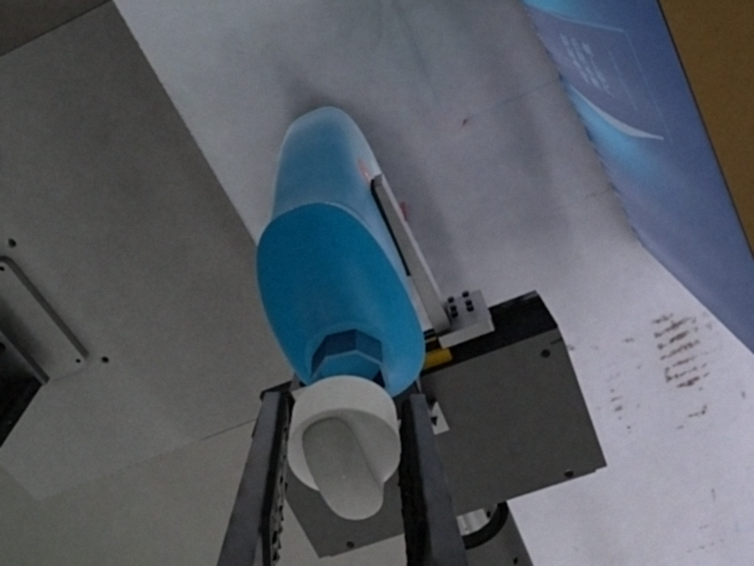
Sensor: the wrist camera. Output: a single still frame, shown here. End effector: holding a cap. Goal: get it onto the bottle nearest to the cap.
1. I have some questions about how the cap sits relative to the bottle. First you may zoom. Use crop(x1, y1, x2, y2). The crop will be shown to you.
crop(250, 300, 450, 500)
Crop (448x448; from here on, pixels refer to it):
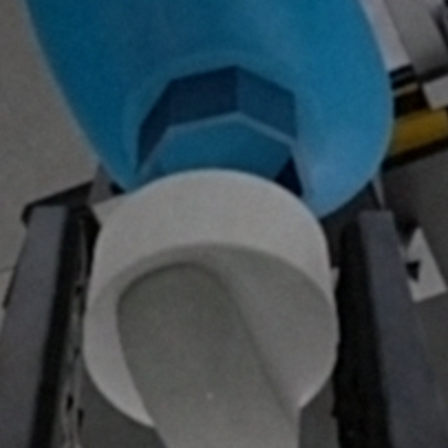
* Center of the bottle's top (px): [225, 185]
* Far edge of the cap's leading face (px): [212, 349]
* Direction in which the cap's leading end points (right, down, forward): [-0.04, -0.48, 0.88]
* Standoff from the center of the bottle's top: 19.3 mm
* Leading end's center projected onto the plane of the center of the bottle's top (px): [211, 176]
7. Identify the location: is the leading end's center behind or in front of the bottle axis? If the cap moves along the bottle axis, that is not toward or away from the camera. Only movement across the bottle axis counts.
In front
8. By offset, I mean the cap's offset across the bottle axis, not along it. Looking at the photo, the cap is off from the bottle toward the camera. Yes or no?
Yes
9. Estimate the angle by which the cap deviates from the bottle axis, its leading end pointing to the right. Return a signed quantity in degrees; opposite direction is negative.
0
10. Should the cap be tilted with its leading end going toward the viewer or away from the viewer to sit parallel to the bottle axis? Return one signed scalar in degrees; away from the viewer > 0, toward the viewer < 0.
0
